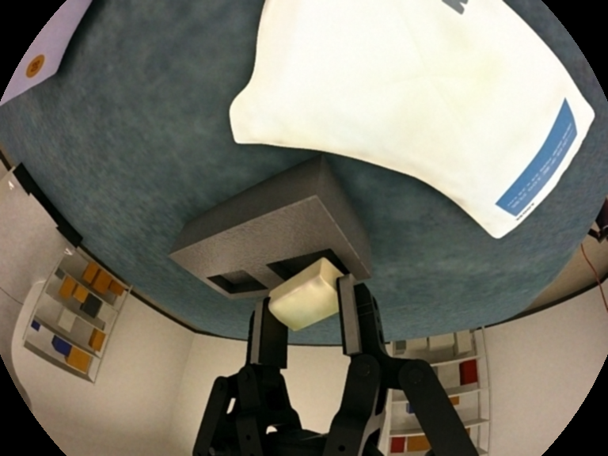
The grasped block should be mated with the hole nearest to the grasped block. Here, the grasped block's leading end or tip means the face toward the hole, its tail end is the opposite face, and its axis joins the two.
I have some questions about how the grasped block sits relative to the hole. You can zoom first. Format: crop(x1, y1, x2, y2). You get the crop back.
crop(190, 230, 360, 400)
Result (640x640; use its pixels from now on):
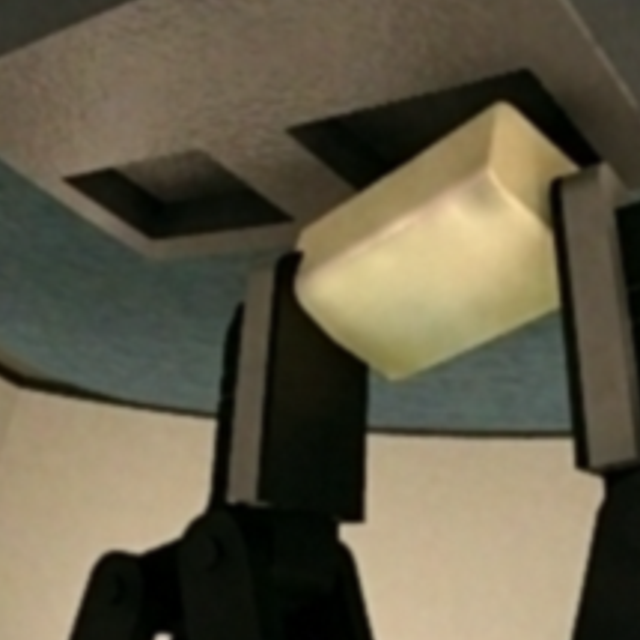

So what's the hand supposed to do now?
Swing the grasped block's tail end 2° to the right and 18° further from the camera, pivoting on its leading end. Turn it 16° clockwise, as seen from its tail end. Move the grasped block 2.8 mm to the left. Then slide it straight in.

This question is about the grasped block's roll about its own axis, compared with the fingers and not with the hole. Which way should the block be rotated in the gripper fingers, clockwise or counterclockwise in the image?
Clockwise

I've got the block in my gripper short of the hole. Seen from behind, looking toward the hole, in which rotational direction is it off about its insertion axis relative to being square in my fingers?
Counter-clockwise
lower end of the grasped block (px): (453,213)
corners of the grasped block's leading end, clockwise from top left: (305,222), (501,93), (614,199), (415,306)
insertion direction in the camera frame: [0.13, -0.74, 0.66]
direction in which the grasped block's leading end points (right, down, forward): [0.15, -0.50, 0.85]
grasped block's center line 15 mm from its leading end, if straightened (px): (441,308)
